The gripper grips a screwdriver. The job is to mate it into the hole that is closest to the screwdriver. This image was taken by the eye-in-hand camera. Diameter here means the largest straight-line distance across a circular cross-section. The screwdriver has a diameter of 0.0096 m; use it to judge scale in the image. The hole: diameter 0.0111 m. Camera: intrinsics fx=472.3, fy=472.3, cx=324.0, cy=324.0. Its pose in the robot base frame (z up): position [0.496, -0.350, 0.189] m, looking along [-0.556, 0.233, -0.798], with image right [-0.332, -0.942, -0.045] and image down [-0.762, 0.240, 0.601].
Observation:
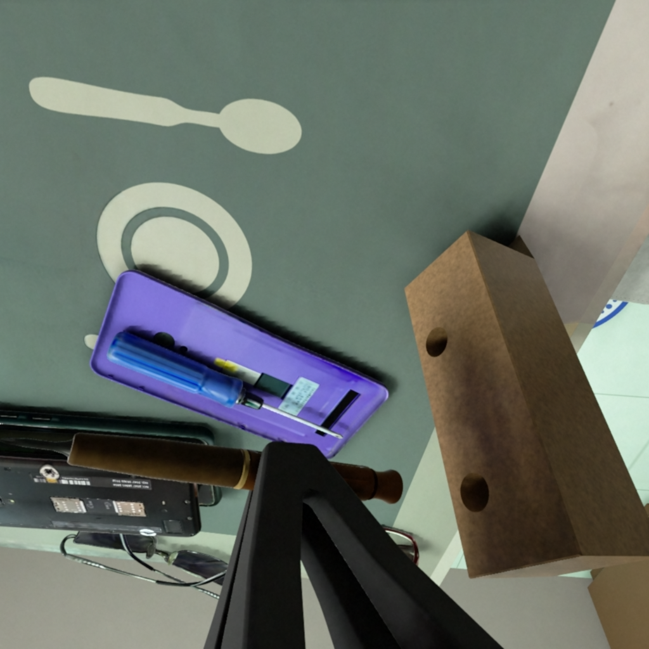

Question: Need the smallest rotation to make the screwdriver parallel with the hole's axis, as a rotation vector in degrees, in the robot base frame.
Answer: [1, -1, 1]

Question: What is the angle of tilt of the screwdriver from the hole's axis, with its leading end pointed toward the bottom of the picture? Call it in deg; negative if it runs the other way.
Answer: 1

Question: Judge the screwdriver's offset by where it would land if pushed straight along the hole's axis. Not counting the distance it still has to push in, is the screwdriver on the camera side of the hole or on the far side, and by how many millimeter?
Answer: On the far side, 9 mm.

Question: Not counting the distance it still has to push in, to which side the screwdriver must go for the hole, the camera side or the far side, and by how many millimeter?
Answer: To the camera side, 9 mm.

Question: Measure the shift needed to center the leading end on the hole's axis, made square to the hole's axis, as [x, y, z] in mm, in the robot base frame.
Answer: [4.7, -6.9, 4.3]

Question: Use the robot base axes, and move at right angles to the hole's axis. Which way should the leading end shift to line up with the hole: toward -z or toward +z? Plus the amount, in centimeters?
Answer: +z, 0.4 cm

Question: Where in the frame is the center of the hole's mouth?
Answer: (474, 492)

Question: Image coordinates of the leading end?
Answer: (393, 486)

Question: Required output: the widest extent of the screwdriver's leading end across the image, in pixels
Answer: 35 px

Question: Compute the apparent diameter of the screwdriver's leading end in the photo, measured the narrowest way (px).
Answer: 21 px

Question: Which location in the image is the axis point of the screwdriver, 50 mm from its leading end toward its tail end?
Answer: (231, 467)

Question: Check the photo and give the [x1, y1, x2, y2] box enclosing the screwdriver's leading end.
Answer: [383, 469, 404, 504]

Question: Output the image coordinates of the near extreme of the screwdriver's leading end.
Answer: (404, 487)

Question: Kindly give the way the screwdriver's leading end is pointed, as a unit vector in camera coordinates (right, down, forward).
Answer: [0.86, 0.25, 0.45]

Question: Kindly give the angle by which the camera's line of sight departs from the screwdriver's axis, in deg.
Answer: 51 deg

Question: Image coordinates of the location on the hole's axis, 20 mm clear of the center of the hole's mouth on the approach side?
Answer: (422, 487)

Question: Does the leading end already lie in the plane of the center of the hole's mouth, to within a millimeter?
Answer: no

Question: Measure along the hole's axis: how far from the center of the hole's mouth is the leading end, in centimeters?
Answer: 2.3 cm

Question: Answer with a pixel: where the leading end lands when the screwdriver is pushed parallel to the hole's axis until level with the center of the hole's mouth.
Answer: (451, 491)

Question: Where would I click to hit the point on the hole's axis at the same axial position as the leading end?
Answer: (415, 486)
